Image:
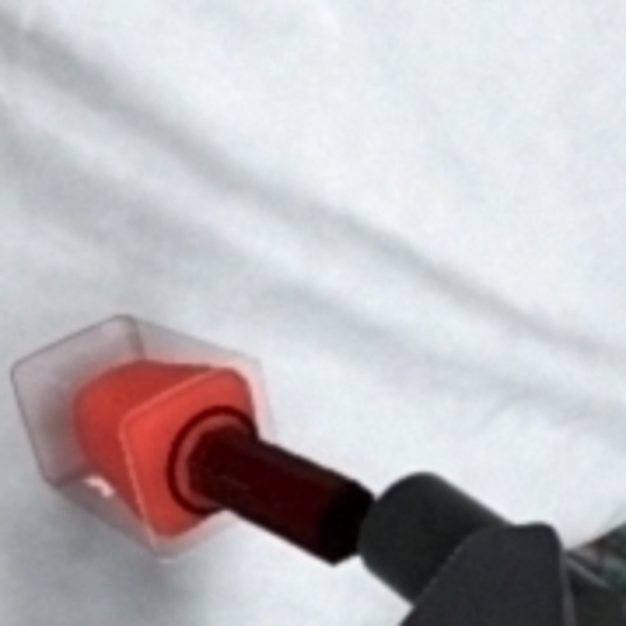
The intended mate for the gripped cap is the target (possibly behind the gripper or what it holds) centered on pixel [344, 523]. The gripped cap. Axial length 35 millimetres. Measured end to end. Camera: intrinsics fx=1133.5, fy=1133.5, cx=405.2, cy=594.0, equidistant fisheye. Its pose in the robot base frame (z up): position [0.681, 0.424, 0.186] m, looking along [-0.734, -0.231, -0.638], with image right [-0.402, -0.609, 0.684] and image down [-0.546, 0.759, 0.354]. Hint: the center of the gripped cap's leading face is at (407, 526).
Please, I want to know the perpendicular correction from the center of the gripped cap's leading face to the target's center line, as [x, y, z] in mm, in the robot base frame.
[3.6, 5.0, 0.0]
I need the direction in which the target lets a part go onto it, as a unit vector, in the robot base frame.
[0.00, 0.00, -1.00]
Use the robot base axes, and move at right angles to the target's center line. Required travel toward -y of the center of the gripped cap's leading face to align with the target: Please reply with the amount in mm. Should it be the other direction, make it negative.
-5.0
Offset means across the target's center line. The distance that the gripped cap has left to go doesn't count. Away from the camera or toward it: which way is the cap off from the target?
away
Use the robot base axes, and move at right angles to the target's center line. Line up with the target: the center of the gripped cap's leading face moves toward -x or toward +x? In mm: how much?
+x, 3.6 mm
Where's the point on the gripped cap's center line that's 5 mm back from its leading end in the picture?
(429, 541)
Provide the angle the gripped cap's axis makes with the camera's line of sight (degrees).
47.2 degrees
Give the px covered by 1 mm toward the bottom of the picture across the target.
7.2
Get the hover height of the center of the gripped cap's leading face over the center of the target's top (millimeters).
6.3 mm
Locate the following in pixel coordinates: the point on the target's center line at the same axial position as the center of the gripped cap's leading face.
(374, 537)
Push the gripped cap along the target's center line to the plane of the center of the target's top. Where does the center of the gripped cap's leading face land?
(377, 512)
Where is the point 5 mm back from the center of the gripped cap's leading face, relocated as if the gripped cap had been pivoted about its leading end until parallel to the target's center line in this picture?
(432, 537)
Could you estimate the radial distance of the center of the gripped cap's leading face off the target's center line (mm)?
6.2 mm
